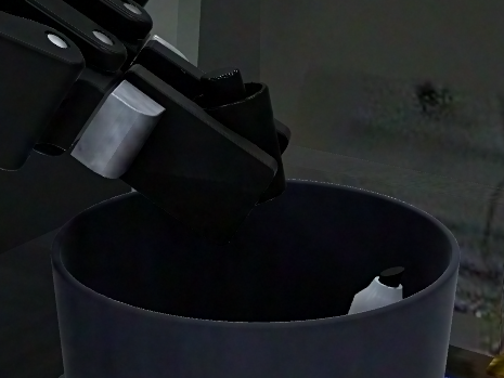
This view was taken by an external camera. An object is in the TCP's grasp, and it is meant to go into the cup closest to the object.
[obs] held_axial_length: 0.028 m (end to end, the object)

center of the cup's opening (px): (254, 242)
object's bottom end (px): (251, 196)
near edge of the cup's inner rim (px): (254, 321)
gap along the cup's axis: 11 mm
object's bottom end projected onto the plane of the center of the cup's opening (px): (251, 242)
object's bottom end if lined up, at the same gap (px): (255, 196)
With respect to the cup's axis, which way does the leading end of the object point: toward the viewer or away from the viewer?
toward
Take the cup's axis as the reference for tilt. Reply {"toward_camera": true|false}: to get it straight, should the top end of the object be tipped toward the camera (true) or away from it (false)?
{"toward_camera": true}
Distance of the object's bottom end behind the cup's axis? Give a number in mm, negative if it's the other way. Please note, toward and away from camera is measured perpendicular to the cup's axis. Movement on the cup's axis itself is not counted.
0
